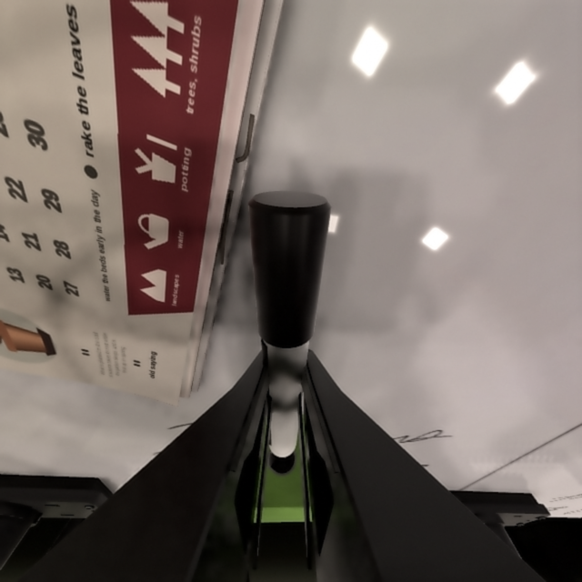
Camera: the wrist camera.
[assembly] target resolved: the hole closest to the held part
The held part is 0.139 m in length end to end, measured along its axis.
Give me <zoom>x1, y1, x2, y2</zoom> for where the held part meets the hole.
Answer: <zoom>220, 390, 340, 510</zoom>
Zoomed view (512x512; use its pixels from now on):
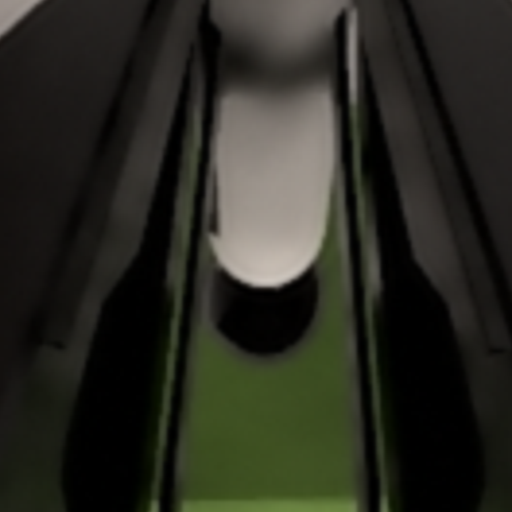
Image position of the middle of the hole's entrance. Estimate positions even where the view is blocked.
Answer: (263, 289)
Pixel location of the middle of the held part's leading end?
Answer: (266, 219)
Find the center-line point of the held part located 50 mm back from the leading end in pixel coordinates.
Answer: (272, 34)
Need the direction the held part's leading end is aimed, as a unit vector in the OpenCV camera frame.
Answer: [-0.04, 0.82, 0.58]
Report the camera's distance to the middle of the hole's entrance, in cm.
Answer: 19.0 cm
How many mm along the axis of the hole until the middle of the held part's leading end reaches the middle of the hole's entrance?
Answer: 31.7 mm
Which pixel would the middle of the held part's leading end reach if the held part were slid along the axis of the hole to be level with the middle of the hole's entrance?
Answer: (262, 306)
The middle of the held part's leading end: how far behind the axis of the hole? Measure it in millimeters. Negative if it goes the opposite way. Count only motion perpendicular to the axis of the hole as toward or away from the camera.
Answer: -2.4
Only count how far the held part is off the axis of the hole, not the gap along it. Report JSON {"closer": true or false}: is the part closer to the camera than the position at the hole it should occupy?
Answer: {"closer": true}
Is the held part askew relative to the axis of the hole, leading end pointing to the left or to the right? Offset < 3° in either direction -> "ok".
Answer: ok
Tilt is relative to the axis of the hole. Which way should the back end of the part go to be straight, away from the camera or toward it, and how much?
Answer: Away from the camera, 2 degrees.
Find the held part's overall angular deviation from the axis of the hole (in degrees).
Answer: 2°
